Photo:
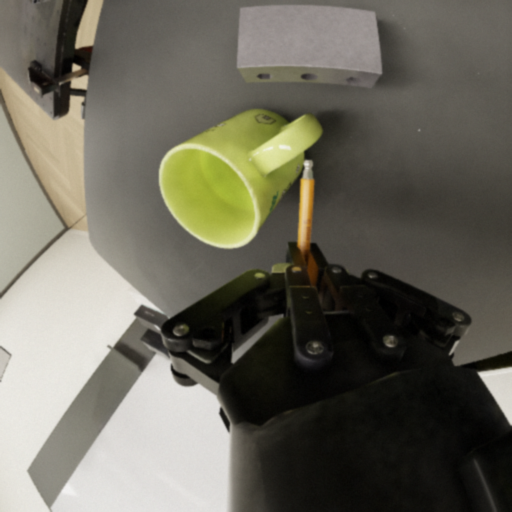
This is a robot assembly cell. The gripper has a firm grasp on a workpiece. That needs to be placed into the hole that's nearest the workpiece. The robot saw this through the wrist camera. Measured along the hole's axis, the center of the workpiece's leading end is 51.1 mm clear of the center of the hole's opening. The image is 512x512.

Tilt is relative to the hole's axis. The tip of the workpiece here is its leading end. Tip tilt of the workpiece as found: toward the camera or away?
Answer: As found, the tip is tilted 6° toward the camera.
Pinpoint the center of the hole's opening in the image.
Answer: [309, 76]
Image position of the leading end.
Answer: [308, 159]
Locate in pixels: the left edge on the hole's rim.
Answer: [300, 76]
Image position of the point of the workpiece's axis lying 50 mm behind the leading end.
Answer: [304, 242]
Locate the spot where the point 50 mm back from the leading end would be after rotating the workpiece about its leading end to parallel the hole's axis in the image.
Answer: [303, 245]
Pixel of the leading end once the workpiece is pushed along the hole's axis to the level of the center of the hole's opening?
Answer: [309, 77]
